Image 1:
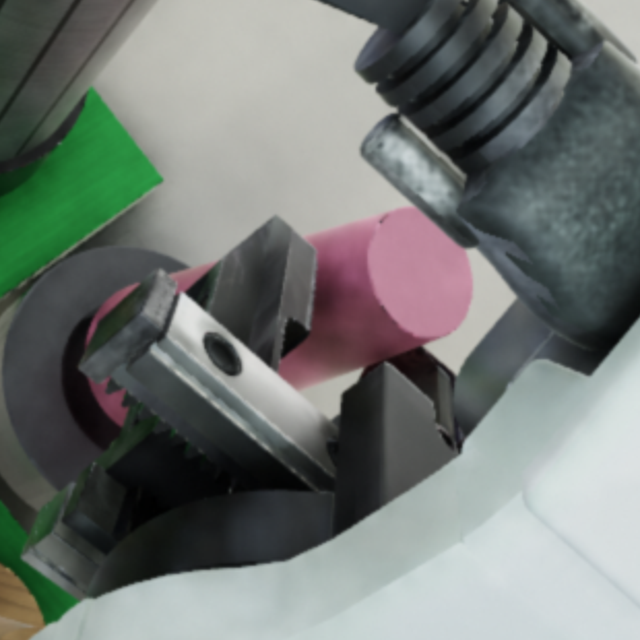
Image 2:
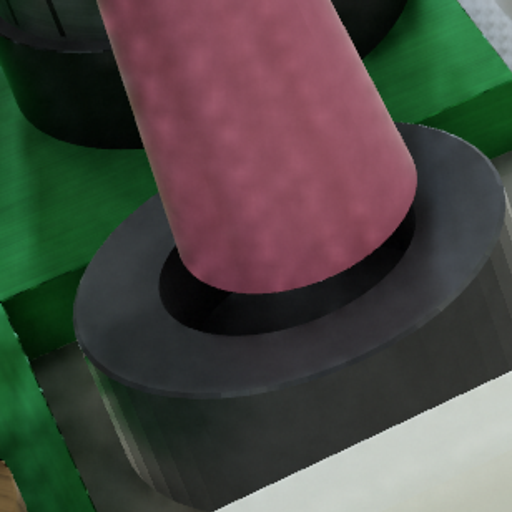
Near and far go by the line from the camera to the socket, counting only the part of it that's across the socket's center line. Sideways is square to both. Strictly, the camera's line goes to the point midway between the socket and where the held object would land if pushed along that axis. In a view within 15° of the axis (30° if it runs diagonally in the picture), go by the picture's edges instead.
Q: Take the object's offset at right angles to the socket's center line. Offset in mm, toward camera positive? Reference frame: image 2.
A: -1.8 mm

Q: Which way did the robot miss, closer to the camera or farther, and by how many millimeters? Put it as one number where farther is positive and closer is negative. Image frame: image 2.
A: +1.8 mm

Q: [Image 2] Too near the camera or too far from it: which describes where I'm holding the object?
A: Too far from it.

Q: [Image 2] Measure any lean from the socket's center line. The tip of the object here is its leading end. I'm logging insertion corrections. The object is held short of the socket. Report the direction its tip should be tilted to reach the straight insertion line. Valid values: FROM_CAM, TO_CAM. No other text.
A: TO_CAM

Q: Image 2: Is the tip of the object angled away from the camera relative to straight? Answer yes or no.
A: yes

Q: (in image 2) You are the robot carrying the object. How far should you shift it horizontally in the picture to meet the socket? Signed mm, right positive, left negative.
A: -4.1 mm

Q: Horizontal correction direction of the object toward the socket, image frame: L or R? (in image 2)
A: L

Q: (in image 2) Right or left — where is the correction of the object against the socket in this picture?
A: Left

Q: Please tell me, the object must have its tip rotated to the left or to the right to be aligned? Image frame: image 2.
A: To the left.

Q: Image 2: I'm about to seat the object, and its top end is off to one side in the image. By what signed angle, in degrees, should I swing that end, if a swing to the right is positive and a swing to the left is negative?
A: 2°

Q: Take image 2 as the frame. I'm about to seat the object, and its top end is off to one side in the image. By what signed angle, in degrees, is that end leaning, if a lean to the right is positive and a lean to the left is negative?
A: -2°
